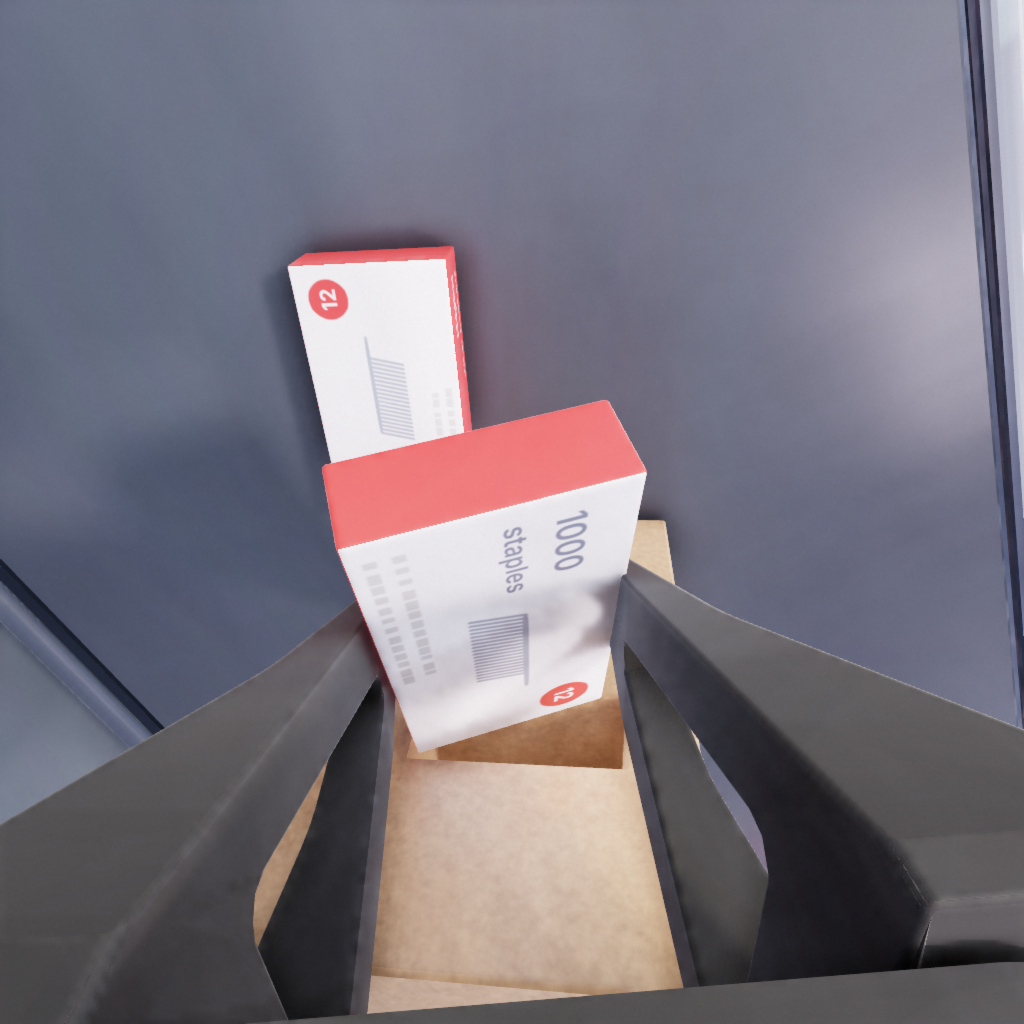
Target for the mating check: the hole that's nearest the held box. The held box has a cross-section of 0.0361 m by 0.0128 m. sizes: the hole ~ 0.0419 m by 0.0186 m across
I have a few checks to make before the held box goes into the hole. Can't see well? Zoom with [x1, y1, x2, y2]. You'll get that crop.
[240, 150, 870, 780]
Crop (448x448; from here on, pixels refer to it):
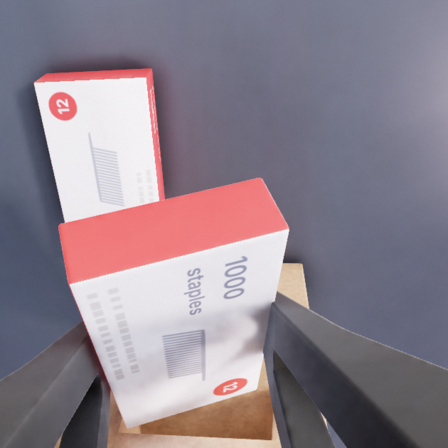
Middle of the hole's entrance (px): [199, 408]
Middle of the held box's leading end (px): [186, 387]
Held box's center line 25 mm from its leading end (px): [183, 345]
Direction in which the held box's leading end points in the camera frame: [0.02, 0.60, 0.80]
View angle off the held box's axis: 22°
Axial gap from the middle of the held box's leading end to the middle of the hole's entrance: 7 mm
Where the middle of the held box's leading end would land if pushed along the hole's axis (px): [188, 406]
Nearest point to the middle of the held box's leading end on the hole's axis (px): [198, 389]

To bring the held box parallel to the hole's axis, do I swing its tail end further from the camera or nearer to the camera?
Further

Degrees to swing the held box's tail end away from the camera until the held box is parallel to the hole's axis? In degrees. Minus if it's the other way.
21

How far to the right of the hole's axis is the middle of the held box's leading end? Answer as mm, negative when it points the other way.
-3

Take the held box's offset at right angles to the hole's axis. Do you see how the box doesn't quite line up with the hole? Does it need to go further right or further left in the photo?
It needs to go further right.

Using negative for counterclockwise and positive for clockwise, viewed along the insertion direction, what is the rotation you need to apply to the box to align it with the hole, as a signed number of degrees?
+22°

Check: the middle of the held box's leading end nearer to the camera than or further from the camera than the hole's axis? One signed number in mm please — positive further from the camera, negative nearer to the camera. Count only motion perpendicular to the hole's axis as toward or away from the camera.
1

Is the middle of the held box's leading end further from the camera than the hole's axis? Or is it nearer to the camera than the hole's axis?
Further

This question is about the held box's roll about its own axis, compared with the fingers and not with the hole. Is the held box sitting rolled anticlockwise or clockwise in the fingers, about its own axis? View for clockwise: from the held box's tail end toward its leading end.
Anticlockwise
